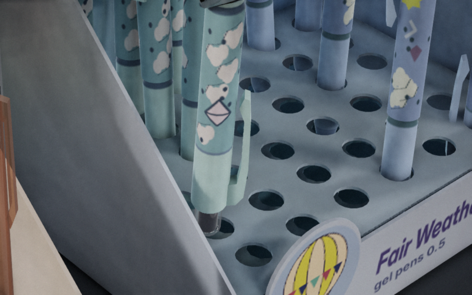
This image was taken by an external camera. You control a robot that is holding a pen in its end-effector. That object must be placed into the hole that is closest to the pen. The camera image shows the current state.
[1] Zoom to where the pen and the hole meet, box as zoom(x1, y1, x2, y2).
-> zoom(130, 140, 270, 280)
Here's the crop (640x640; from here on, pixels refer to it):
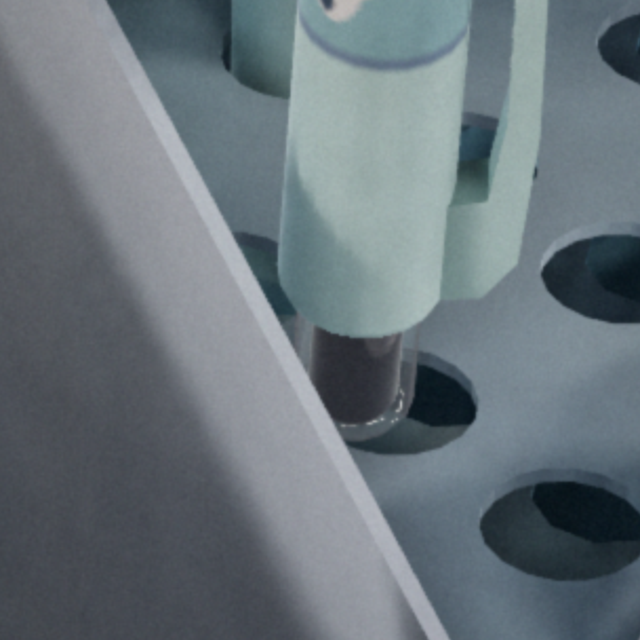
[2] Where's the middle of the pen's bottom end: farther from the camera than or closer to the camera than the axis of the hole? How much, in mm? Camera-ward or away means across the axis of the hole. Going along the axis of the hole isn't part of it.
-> 3 mm closer
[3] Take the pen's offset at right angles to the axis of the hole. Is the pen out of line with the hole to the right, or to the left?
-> left
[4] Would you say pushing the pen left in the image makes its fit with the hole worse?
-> Yes
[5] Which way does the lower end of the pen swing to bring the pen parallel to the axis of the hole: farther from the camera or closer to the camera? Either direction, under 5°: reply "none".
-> Closer
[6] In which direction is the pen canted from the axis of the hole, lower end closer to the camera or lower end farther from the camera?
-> Farther
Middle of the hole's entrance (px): (393, 402)
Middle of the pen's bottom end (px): (351, 407)
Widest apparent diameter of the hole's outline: 170 px
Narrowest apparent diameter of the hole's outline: 109 px
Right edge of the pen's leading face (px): (412, 410)
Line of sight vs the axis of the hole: 50°
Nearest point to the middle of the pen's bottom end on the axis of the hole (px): (394, 377)
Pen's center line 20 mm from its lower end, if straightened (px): (356, 176)
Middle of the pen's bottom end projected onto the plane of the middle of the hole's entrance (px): (350, 432)
